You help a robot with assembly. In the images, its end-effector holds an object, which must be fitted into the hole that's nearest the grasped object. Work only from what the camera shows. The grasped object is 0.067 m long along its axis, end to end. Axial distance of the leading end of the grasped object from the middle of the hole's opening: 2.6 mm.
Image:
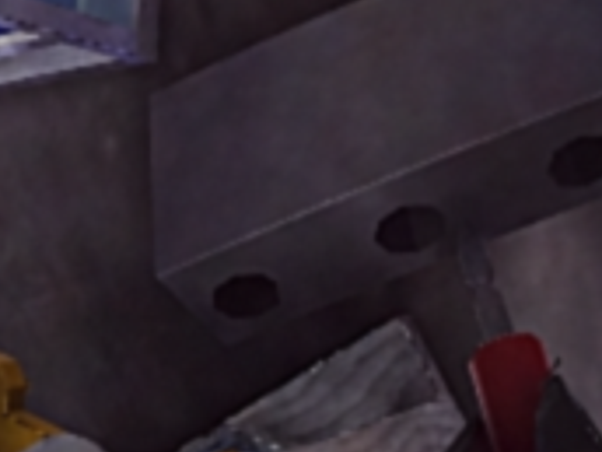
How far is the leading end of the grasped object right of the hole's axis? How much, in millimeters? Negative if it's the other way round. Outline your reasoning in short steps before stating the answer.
Leading end at [463, 221], hole at [410, 229]
Gap along the axis ≈ 2.6 mm
Pushed straight in, it lands at [460, 213]
Its miss has a component of 53.0 px right
Scale that way ≈ 4.65 px/mm
Offset = 53.0 / 4.65 = 11.4 mm
Answer: 11.4
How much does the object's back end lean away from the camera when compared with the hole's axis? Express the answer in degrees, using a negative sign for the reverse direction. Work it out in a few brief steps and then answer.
If it were straight, the object would be seen about 50° from end-on
It's seen about 56° from end-on
Its back end leans 56 - 50 = 6° farther from the camera, so its leading end points closer to the camera
Answer: 6
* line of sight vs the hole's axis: 50°
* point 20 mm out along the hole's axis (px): [431, 302]
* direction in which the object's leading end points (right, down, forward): [-0.26, -0.85, 0.47]
